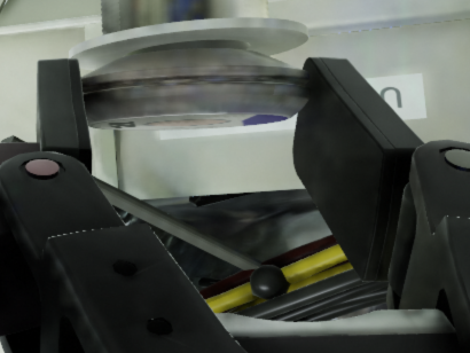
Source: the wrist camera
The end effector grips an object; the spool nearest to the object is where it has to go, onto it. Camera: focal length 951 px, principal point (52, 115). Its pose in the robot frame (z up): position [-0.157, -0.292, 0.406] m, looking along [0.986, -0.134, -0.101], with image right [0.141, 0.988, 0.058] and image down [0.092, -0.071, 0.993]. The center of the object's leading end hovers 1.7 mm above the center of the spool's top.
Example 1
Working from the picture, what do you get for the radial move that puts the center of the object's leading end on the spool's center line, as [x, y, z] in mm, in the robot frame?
[3.0, -0.1, 0.0]

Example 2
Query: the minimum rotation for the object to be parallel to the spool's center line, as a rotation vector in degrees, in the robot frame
[-2, -1, 0]

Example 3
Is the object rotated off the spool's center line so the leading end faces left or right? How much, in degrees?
right, 2°

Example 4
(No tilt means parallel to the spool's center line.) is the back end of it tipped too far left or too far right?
left

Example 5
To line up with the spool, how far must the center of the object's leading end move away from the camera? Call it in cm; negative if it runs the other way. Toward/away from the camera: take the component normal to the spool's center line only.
+0.3

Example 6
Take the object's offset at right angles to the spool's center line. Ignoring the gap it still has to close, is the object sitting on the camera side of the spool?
Yes
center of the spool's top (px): (185, 53)
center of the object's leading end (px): (186, 60)
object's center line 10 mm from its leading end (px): (188, 115)
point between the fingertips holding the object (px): (188, 108)
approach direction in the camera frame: [-0.06, -0.99, 0.10]
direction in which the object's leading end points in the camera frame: [-0.03, -1.00, 0.09]
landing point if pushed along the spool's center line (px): (185, 50)
